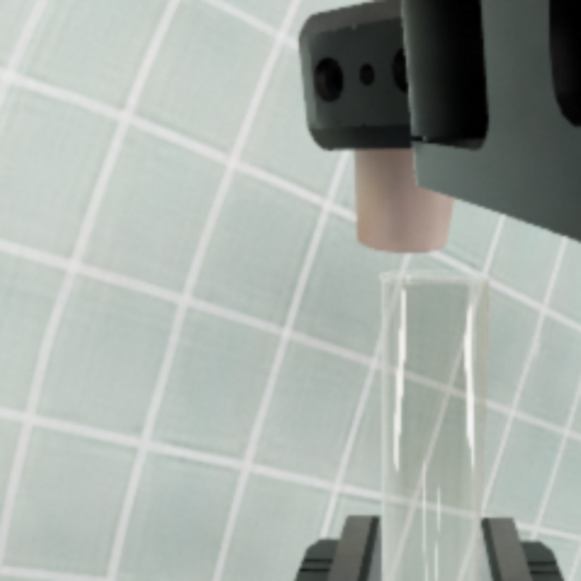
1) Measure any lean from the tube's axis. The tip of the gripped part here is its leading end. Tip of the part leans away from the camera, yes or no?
Yes
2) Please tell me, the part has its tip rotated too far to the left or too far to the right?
Too far to the left.
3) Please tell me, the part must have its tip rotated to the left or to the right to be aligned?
To the right.
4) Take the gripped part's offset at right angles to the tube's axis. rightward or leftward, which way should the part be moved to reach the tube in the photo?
rightward
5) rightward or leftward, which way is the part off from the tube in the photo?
leftward
